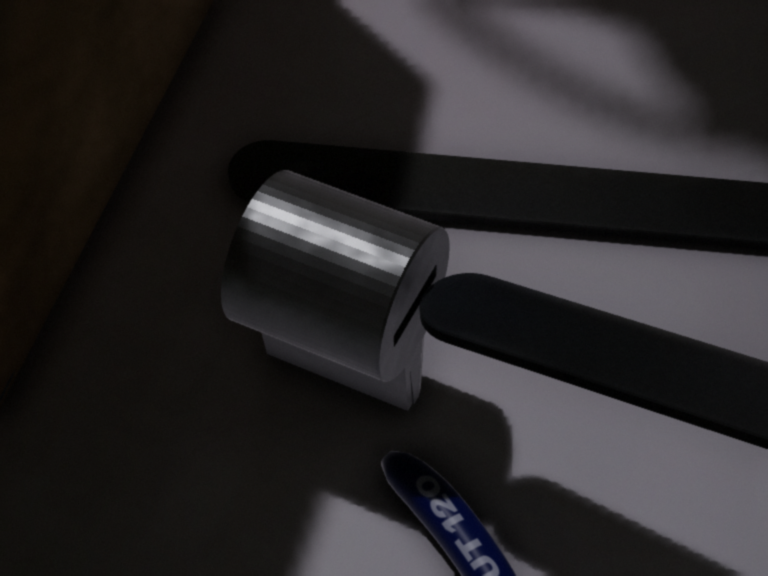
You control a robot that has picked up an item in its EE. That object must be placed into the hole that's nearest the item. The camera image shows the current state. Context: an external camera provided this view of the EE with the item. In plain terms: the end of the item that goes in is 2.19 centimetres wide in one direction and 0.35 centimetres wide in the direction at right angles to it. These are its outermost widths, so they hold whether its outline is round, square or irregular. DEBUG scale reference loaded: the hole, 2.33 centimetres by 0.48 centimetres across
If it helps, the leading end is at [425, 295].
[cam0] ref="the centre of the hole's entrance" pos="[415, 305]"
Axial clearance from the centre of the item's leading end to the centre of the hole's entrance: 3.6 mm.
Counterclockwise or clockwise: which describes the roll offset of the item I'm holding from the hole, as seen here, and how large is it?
Clockwise, 10.3°.

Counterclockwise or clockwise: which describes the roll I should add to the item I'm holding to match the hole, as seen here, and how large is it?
Counterclockwise, 10.3°.

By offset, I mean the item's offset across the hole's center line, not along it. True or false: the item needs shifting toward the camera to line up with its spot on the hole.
False

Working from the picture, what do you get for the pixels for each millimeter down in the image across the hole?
4.3

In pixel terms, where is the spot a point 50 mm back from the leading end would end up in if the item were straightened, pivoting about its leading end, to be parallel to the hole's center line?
[629, 373]

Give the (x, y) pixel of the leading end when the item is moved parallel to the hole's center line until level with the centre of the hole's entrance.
[411, 289]

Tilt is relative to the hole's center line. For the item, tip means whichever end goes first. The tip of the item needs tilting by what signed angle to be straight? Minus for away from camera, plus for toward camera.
+8.7°

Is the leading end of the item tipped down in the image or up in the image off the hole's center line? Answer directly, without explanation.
Down

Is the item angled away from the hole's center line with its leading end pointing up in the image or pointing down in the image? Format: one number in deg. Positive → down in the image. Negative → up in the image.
2.9

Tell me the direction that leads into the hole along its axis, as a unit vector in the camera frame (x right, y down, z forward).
[-0.90, -0.34, 0.28]

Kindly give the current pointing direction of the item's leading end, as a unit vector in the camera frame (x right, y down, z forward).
[-0.86, -0.28, 0.42]

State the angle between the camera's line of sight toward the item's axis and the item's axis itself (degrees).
66.5°

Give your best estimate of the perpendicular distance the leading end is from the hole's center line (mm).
8.6 mm
